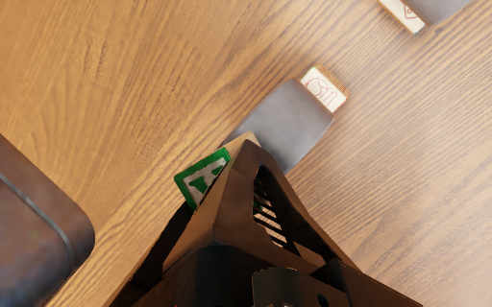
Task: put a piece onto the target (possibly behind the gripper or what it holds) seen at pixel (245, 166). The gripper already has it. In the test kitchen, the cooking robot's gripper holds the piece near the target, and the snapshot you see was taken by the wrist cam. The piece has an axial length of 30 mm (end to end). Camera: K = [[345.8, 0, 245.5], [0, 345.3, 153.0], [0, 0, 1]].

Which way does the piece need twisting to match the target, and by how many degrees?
Counterclockwise, 15°
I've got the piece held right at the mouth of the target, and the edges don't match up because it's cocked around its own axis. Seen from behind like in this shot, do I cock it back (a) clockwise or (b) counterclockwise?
b
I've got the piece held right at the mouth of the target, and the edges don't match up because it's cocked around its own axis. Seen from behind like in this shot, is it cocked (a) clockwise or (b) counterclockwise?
a
